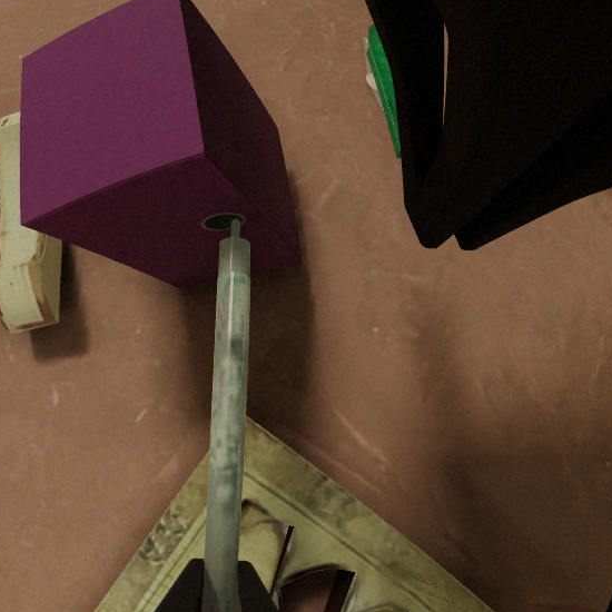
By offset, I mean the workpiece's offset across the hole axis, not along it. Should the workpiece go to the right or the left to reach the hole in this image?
The left
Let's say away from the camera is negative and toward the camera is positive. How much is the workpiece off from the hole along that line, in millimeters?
+8 mm
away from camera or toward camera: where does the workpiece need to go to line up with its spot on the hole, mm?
away from camera, 8 mm
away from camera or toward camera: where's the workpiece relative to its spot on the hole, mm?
toward camera, 8 mm
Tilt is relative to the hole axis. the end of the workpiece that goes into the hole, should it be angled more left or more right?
left
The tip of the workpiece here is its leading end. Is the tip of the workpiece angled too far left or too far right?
Too far right
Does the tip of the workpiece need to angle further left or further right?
Further left
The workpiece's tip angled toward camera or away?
away
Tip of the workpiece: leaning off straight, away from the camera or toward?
Away
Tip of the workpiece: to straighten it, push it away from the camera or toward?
Toward
